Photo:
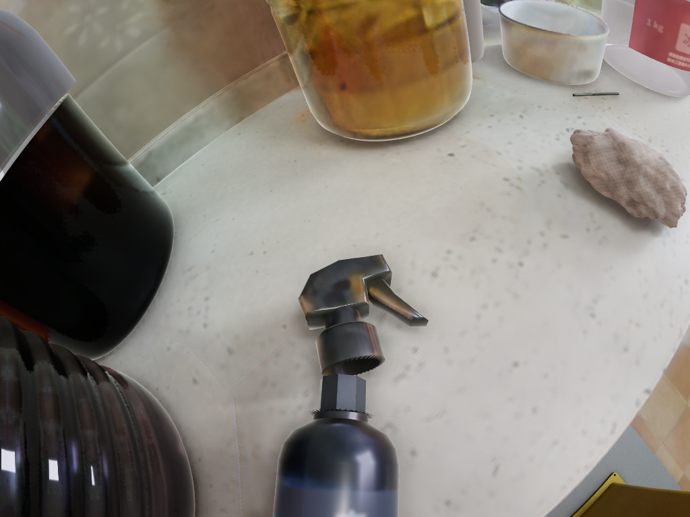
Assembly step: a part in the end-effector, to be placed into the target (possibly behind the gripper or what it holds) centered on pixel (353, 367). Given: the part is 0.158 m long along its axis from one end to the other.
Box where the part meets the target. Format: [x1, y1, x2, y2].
[260, 287, 490, 517]
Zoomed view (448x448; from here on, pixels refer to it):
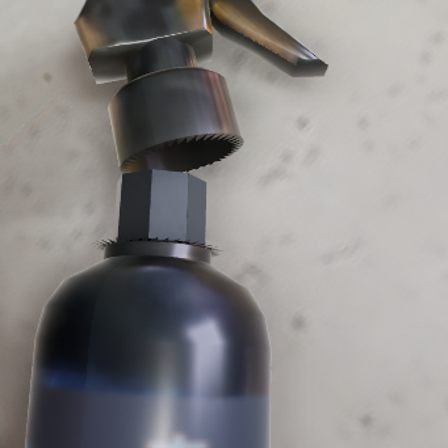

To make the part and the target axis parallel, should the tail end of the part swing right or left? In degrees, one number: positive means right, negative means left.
14

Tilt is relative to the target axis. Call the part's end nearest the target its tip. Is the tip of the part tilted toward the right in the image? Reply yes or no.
yes

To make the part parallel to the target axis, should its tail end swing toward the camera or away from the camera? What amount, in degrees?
Away, 4°

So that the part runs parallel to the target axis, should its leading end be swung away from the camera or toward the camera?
Toward

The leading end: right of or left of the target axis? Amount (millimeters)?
Left, 6 mm

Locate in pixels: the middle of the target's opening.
(182, 157)

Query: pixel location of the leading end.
(161, 183)

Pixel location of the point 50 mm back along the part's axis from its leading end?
(149, 399)

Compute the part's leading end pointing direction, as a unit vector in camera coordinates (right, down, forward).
[0.04, -0.78, 0.62]

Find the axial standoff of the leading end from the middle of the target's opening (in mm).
5 mm

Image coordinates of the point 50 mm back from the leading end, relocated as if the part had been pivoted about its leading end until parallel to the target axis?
(210, 393)

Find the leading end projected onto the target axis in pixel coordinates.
(187, 177)

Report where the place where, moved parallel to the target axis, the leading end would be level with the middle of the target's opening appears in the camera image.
(156, 163)

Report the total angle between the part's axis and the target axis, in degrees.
15°
